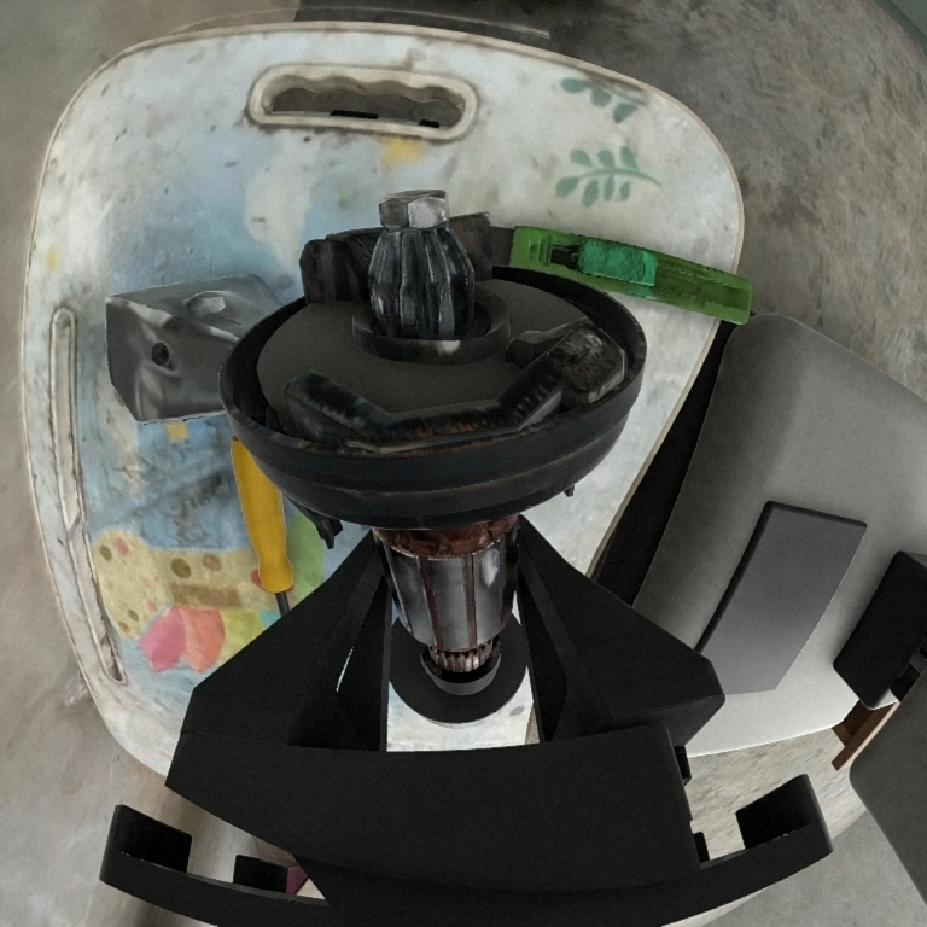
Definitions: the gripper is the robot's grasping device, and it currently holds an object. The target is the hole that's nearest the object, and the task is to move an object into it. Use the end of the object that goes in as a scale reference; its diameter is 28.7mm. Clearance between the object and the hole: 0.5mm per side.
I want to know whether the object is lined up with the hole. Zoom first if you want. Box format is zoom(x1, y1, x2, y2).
zoom(350, 500, 630, 780)
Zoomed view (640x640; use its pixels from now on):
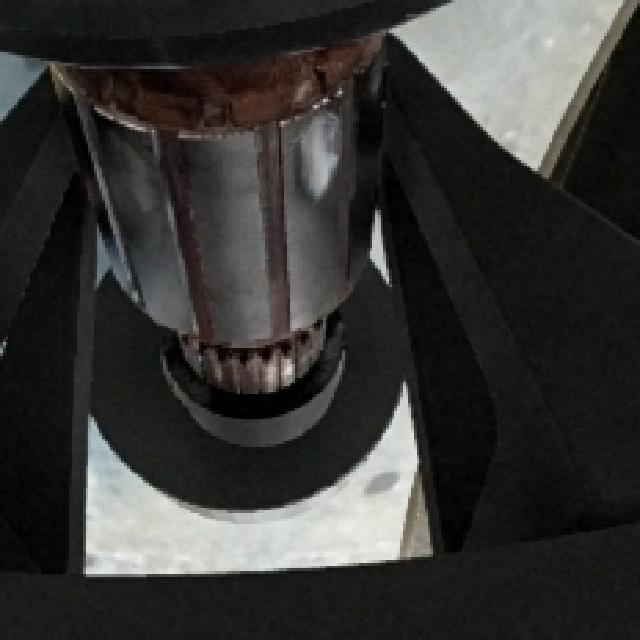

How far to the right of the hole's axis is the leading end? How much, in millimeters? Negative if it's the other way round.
+3.3

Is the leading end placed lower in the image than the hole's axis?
yes

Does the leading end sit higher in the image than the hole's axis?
no

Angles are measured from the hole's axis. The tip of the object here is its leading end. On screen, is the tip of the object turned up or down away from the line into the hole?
down

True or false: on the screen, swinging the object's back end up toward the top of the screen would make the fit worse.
True

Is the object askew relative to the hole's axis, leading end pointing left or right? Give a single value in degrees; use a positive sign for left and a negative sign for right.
-1
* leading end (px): [258, 378]
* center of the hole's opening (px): [242, 350]
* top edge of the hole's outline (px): [242, 275]
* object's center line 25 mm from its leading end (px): [250, 314]
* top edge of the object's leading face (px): [258, 312]
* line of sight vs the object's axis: 24°
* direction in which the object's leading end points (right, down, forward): [0.05, 0.75, 0.65]

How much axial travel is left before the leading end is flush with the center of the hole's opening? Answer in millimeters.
Unclear when looking along the axis: roughly 5 to 26 mm. A look from the side would help.
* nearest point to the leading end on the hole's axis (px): [239, 335]
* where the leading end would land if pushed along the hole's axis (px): [259, 391]
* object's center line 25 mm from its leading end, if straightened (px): [254, 347]
